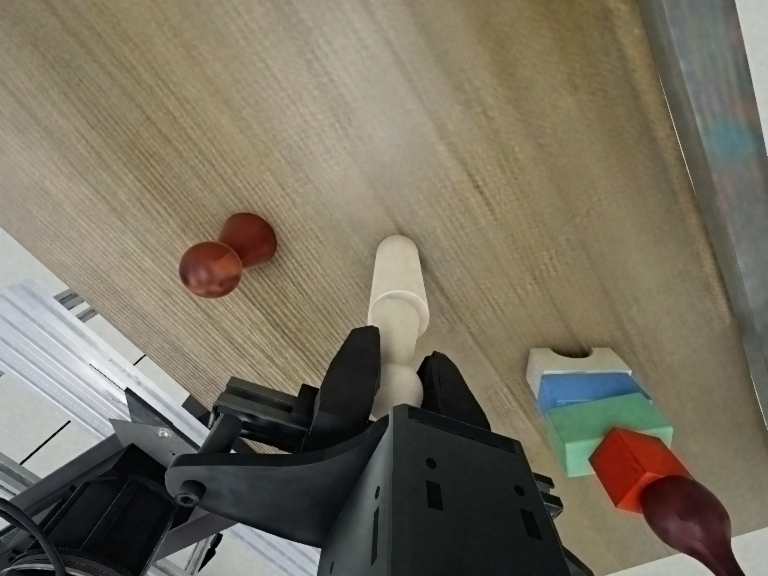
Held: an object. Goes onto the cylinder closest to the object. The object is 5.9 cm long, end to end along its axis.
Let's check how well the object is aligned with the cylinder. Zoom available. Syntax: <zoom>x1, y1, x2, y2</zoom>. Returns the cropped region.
<zoom>270, 250, 450, 430</zoom>
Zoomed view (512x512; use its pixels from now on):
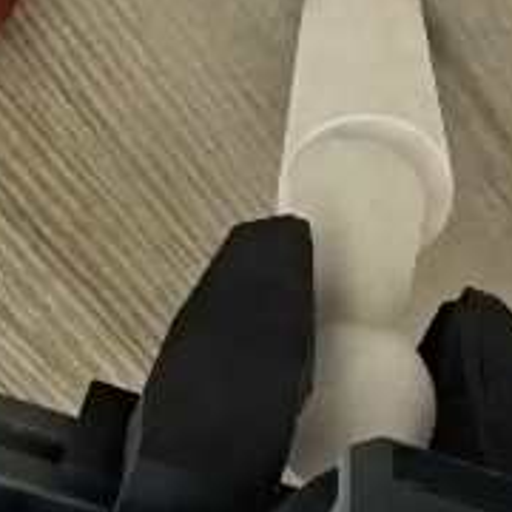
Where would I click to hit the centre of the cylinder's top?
[366, 197]
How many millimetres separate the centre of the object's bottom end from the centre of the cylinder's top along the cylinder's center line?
1.4 mm
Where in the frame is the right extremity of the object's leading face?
[424, 200]
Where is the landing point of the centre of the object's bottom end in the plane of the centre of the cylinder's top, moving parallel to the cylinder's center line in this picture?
[350, 196]
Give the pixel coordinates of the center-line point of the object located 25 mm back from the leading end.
[350, 290]
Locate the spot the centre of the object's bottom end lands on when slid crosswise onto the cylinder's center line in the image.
[366, 202]
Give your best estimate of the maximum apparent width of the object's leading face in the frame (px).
146
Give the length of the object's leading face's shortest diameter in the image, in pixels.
126
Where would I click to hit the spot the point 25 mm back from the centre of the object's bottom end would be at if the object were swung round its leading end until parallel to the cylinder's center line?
[350, 289]
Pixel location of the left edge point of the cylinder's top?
[278, 198]
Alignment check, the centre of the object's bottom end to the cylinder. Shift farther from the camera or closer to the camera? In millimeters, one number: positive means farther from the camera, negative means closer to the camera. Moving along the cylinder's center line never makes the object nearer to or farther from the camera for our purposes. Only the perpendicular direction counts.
0.3
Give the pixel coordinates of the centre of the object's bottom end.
[350, 200]
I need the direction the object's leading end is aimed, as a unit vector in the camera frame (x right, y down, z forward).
[0.03, -0.43, 0.90]
